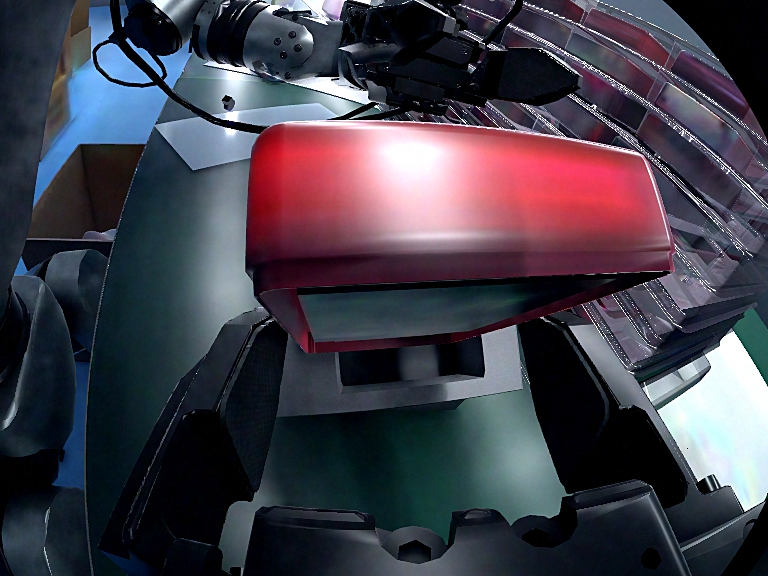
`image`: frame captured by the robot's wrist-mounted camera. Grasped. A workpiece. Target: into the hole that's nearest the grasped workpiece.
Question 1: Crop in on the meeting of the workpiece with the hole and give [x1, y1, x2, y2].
[190, 60, 560, 430]
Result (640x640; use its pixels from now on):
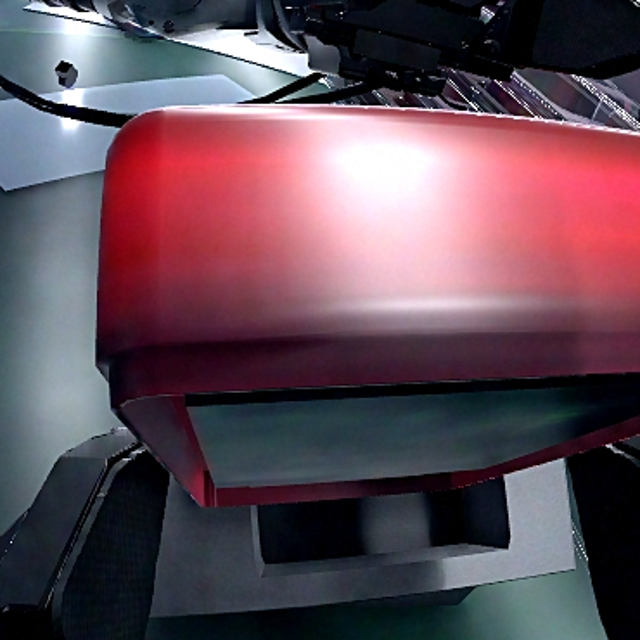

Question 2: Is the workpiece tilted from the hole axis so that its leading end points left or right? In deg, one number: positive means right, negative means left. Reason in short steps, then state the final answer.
Leading end at (326, 457)
50 mm back along its center line: (369, 415)
If it were straight, that would be at (348, 430)
The difference has a component of 21.8 px right
At about 6.5 px/mm, that's 21.8 / 6.5 = 3.4 mm
Its rear end leans asin(3.4 / 50) = 4° that way, so its leading end points left
Answer: -4

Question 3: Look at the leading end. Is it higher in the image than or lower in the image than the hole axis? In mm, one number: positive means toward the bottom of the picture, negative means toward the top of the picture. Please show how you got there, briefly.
Leading end at (326, 457), hole at (383, 520)
Gap along the axis ≈ 2.9 mm
Pushed straight in, it lands at (325, 459)
Its miss has a component of 61.1 px toward the top of the picture
Scale that way ≈ 4.31 px/mm
Offset = 61.1 / 4.31 = 14.2 mm
Answer: -14.2

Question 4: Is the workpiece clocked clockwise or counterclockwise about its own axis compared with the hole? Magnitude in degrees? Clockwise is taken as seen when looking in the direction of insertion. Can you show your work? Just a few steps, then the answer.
Across its leading end, its midline runs from (322, 416) to (329, 500)
Matched to the hole, that would run from (322, 416) to (330, 500)
So it's rolled about 1° clockwise
Answer: Clockwise, 1°

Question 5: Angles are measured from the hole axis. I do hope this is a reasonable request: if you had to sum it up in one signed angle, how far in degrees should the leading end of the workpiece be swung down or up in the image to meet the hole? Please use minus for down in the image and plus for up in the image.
+3°
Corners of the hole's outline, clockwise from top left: (248, 486), (502, 461), (511, 548), (256, 578)
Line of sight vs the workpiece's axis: 11°
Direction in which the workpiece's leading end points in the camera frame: [-0.15, 0.22, 0.96]
